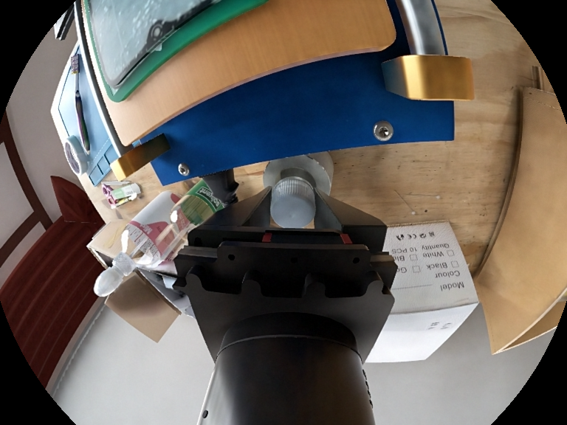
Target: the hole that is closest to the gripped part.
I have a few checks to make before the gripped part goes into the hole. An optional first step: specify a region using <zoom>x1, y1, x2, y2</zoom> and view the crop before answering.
<zoom>240, 140, 340, 240</zoom>
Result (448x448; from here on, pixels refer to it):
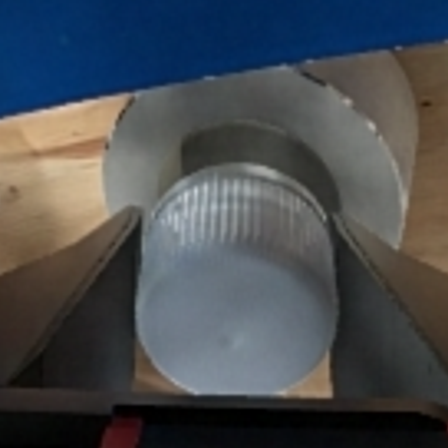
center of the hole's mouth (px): (247, 205)
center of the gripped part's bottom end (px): (238, 245)
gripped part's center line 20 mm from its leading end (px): (236, 315)
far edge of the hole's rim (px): (217, 274)
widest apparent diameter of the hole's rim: 189 px
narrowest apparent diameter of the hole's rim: 158 px
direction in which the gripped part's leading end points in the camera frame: [0.05, -0.61, 0.79]
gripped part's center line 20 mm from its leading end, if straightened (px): (208, 314)
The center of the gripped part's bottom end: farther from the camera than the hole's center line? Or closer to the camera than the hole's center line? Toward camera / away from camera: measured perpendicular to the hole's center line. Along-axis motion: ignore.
farther
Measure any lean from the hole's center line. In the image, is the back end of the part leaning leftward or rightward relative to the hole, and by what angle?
Rightward, 12°
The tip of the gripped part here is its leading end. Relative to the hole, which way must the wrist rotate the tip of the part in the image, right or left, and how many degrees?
Right, 12 degrees
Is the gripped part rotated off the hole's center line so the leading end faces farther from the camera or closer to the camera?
farther
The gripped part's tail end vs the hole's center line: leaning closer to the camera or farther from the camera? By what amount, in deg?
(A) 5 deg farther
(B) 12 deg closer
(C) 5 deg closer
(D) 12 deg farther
C
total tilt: 13 deg
